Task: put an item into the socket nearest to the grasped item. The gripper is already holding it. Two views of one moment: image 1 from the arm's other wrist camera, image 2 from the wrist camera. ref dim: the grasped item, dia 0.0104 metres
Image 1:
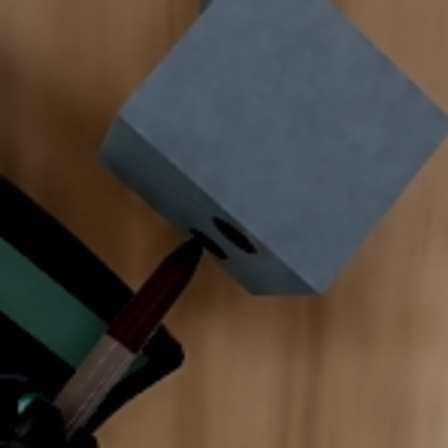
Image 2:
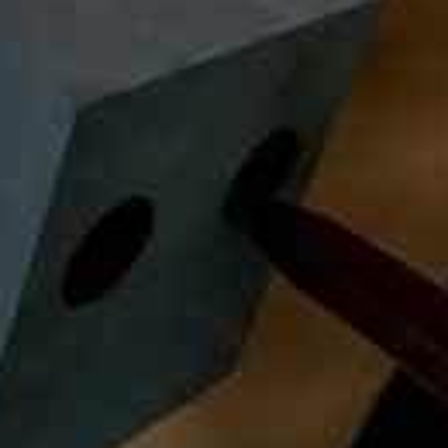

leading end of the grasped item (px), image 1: [200, 238]
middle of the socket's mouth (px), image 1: [208, 244]
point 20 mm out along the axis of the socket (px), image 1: [160, 303]
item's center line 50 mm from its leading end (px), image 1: [81, 395]
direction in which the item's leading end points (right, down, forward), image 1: [0.60, -0.79, 0.16]
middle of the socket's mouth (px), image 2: [260, 176]
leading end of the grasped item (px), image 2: [246, 207]
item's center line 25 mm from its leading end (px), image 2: [427, 329]
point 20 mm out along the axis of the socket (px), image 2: [404, 275]
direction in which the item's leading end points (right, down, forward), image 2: [-0.81, -0.52, 0.27]
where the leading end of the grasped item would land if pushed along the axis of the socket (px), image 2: [241, 203]
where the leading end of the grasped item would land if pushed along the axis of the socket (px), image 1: [202, 236]

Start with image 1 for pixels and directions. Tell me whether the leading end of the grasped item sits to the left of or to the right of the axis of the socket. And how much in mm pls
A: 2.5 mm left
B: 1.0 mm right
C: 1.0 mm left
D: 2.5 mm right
A

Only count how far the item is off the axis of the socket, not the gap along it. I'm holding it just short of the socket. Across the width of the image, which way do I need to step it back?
To the right.
